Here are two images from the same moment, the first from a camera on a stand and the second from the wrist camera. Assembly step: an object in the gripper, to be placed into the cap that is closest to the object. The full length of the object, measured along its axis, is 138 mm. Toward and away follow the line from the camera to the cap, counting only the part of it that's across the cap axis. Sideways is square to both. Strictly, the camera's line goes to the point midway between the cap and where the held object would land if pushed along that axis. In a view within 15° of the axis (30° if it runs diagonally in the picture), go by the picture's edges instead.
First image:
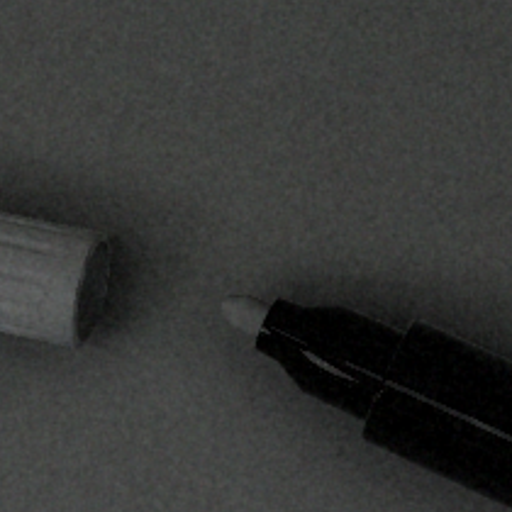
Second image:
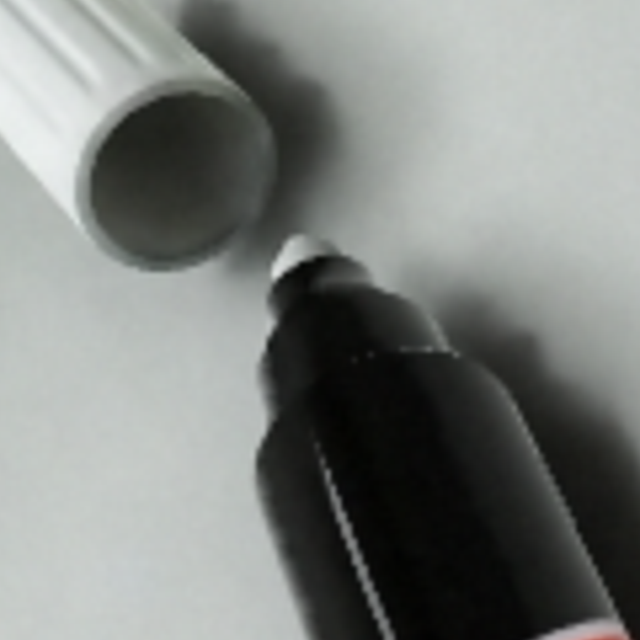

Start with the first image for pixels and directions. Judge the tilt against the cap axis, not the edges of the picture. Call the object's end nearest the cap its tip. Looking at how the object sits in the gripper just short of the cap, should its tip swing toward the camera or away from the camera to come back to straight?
Its tip should swing 5° toward the camera.
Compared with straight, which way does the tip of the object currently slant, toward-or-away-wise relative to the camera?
Away from the camera
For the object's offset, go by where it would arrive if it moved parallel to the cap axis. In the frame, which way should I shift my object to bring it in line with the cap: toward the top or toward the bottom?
bottom
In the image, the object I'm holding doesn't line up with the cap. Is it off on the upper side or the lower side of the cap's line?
upper
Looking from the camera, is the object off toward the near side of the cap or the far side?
Far side
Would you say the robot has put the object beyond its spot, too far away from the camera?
Yes
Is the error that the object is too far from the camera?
Yes
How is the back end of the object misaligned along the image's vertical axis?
Tilted down
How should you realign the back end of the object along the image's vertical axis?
Tilt it up
